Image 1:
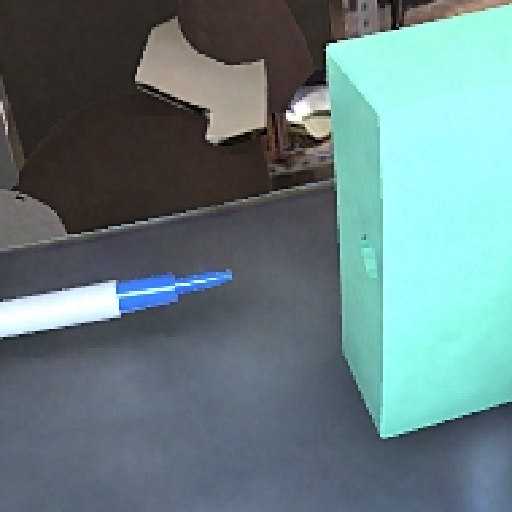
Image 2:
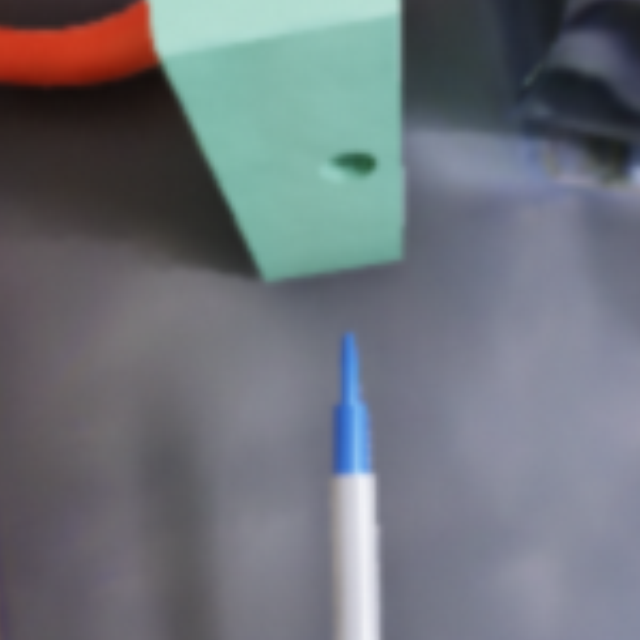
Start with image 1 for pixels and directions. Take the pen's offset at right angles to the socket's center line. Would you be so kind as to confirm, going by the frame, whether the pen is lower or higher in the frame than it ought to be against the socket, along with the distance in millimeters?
Higher, 2.2 mm

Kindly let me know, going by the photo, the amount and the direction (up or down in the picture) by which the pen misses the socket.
Up, 2.2 mm

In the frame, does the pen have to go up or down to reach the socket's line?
It has to go down in the frame.

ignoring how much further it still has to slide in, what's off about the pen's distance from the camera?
it's too far

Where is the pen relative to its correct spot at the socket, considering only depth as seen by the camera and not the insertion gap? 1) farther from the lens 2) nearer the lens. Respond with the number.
1

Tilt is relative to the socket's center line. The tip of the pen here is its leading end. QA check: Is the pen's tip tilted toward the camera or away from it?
The tip is tilted 7.5° toward the camera.

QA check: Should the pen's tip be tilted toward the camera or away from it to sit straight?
The tip should be tilted 7.5° away from the camera.

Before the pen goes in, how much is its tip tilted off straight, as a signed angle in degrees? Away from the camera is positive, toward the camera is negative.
-7.5°
